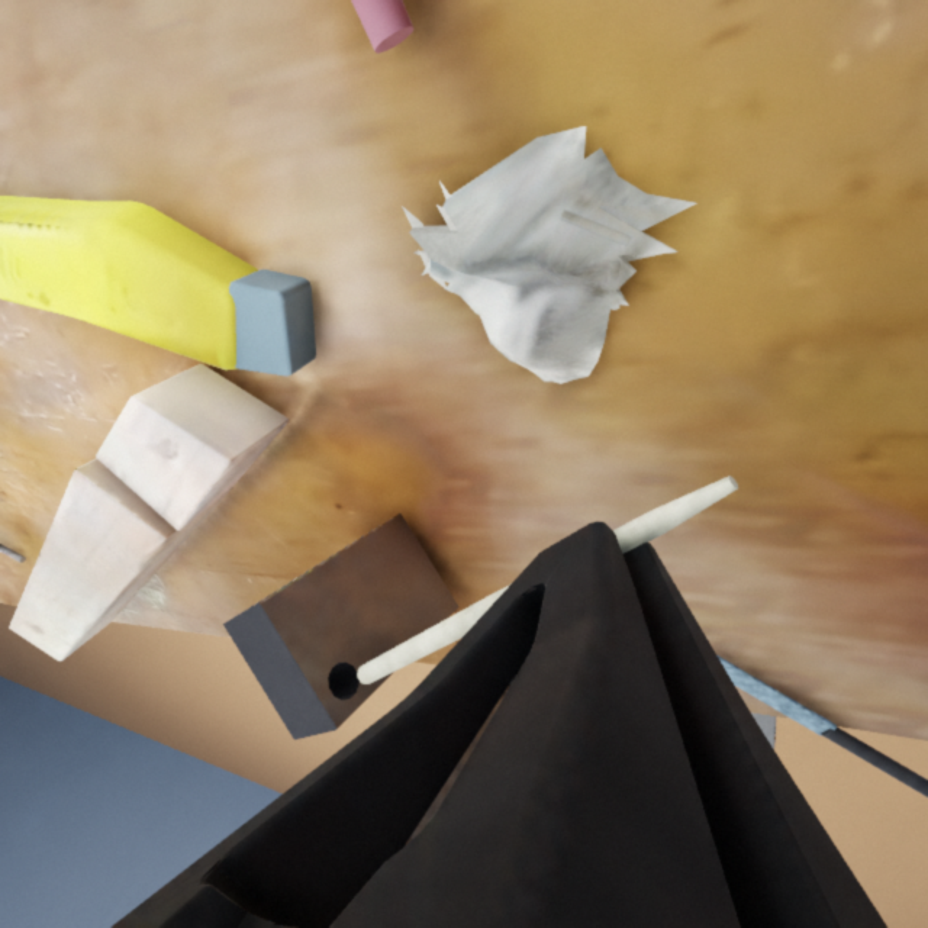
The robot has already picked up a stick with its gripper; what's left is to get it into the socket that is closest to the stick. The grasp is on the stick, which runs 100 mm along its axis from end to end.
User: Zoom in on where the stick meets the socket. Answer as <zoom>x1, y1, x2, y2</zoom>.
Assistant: <zoom>310, 590, 460, 740</zoom>
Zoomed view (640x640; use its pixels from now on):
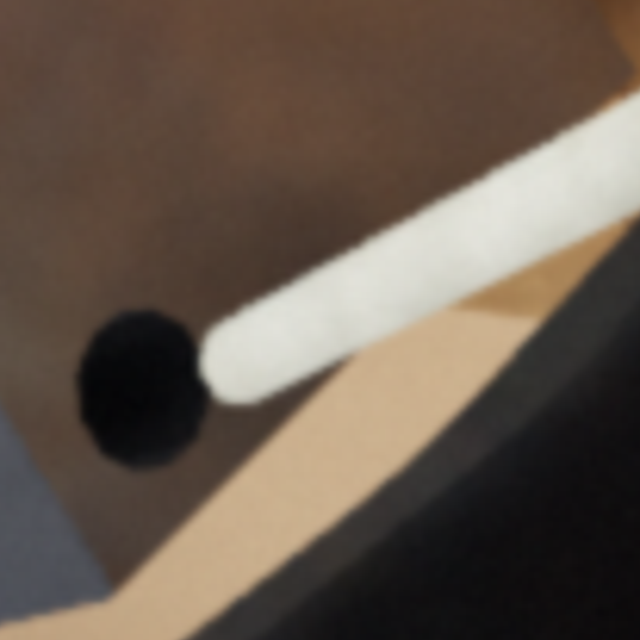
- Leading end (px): (237, 361)
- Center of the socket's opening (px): (144, 388)
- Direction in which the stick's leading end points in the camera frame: [-0.61, 0.50, 0.62]
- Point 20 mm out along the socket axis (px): (338, 322)
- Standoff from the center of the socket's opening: 9.5 mm
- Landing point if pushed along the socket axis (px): (149, 391)
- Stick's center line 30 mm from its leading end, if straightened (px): (573, 249)
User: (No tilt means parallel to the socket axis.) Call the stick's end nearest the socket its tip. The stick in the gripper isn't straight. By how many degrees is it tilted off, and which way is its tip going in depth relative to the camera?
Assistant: 3°, tip away from the camera
